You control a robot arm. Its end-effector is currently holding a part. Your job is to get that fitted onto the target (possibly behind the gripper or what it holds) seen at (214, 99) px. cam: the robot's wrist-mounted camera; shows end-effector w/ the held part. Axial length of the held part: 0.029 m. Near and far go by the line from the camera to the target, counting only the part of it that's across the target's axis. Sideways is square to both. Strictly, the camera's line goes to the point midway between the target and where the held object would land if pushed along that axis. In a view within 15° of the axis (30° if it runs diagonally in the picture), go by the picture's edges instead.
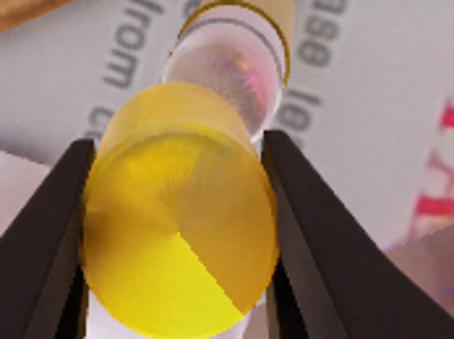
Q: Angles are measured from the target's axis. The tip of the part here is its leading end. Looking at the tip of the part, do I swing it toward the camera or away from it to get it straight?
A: Toward
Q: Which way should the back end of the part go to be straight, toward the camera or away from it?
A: Away from the camera, by 9°.
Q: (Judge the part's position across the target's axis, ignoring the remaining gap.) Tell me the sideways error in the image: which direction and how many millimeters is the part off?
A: Left, 1.4 mm
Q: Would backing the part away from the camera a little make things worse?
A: Yes
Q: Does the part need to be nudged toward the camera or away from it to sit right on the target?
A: Toward it
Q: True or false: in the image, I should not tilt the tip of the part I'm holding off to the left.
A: True
